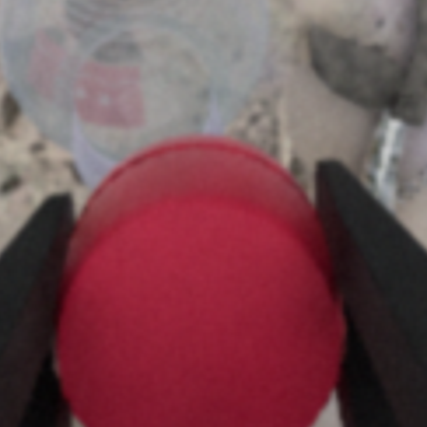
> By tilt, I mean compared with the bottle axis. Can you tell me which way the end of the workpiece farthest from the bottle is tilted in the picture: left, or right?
Left
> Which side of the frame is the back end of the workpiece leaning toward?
Left
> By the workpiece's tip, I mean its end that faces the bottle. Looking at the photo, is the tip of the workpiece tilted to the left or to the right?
To the right.
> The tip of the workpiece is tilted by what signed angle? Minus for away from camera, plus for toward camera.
-7.1°
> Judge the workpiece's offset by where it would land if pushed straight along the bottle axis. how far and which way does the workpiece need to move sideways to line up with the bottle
4 mm left
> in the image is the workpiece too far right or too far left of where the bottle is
too far right
